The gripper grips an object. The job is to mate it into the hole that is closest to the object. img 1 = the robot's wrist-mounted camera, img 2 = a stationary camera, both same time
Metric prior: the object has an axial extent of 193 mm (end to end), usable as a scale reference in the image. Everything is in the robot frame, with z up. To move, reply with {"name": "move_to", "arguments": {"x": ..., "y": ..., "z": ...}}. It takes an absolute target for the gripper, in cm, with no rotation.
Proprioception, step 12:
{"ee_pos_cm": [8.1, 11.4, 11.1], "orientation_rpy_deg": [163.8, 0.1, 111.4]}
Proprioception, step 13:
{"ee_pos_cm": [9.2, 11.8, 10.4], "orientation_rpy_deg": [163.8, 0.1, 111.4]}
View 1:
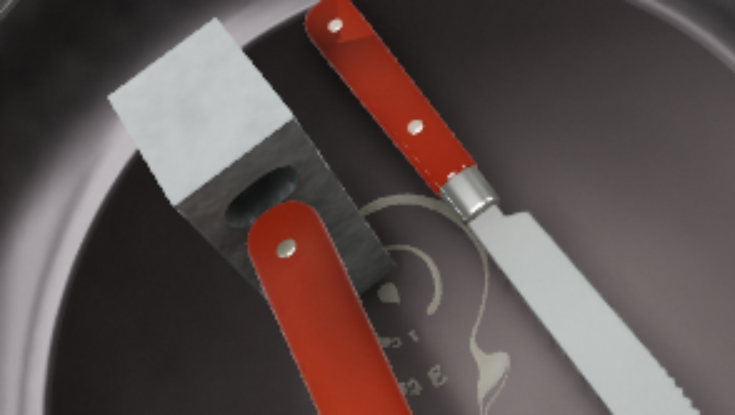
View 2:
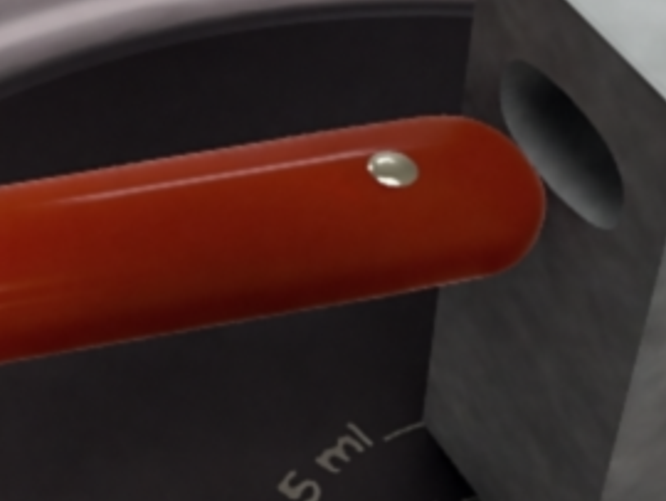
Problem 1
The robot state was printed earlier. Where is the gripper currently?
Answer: [9.2, 11.8, 10.4]
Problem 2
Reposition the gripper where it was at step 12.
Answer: {"name": "move_to", "arguments": {"x": 8.1, "y": 11.4, "z": 11.1}}
